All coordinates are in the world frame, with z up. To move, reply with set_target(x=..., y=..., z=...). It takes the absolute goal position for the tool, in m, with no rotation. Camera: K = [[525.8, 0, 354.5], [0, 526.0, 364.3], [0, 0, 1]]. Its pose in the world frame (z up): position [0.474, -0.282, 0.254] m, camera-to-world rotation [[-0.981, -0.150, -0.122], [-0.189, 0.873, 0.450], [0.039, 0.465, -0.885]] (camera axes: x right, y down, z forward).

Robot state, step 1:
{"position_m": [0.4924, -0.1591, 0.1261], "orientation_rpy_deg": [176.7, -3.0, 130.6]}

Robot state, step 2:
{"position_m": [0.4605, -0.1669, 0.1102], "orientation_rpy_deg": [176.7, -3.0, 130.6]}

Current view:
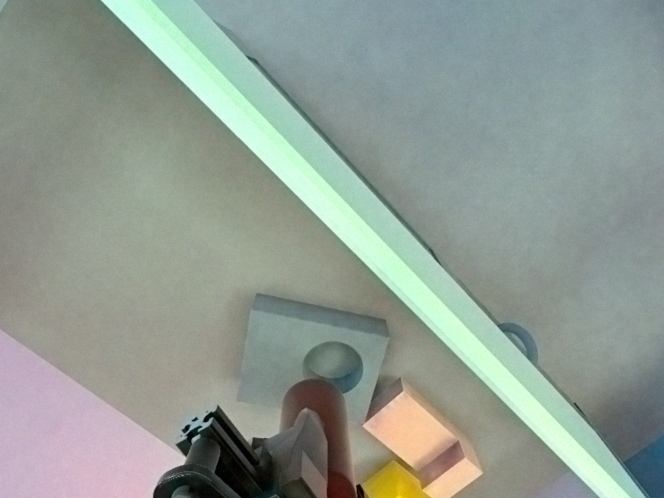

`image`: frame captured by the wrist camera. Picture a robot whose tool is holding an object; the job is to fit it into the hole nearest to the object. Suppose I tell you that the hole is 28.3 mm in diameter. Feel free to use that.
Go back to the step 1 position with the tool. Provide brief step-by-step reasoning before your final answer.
Now at [0.4605, -0.1669, 0.1102]
Move by [0.0319, 0.0078, 0.0159]
x: 0.4605 + 0.0319 = 0.4924
y: -0.1669 + 0.0078 = -0.1591
z: 0.1102 + 0.0159 = 0.1261
Answer: set_target(x=0.4924, y=-0.1591, z=0.1261)
